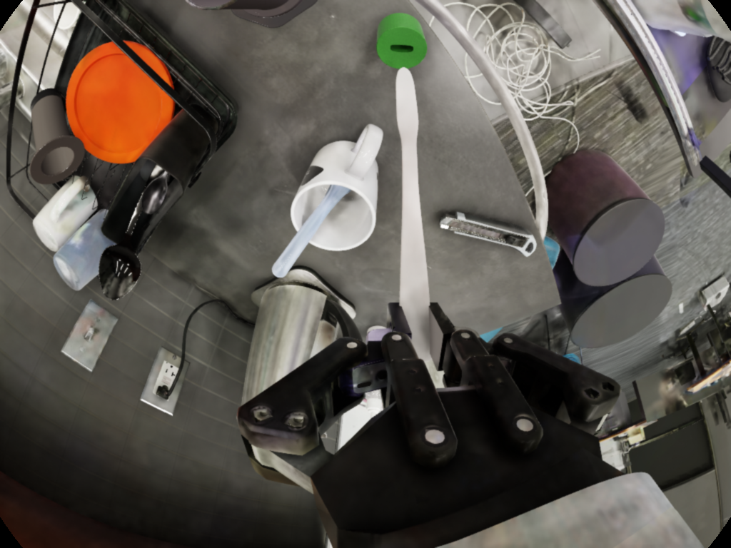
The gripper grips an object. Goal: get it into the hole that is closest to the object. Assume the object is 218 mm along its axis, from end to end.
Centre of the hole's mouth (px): (401, 48)
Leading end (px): (403, 68)
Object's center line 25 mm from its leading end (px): (405, 86)
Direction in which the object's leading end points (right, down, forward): [0.02, -0.97, 0.24]
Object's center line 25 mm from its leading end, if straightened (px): (405, 82)
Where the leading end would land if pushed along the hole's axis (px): (402, 52)
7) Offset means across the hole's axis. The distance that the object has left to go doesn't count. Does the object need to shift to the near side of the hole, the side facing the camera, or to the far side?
near
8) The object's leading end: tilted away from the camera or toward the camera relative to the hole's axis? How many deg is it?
Toward, 10 deg
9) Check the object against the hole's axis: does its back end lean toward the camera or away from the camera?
Away
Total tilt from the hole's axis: 10 deg
